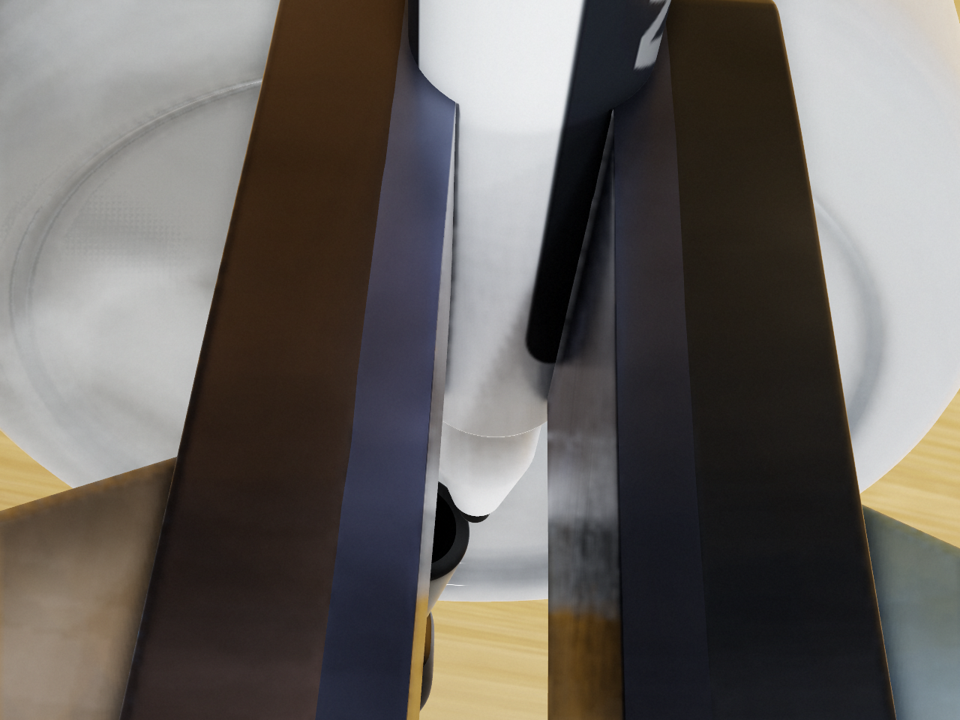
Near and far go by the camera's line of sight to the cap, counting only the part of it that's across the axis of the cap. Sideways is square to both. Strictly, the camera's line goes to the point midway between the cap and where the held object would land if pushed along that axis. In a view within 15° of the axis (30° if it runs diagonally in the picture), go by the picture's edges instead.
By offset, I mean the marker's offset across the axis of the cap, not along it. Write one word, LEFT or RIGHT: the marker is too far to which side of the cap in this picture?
RIGHT
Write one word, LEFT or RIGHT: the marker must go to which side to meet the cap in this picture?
LEFT
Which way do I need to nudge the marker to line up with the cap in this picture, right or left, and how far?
Left, 4.0 mm
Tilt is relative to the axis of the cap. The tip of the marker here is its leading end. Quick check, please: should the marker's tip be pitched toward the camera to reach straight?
Yes
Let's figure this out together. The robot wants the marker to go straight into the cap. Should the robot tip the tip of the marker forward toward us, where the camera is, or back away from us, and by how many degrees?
Forward toward us, 8.4 degrees.
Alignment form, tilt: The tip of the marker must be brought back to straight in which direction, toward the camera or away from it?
The tip must be brought back 8.4° toward the camera.
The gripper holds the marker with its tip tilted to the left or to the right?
The tip is tilted to the right.
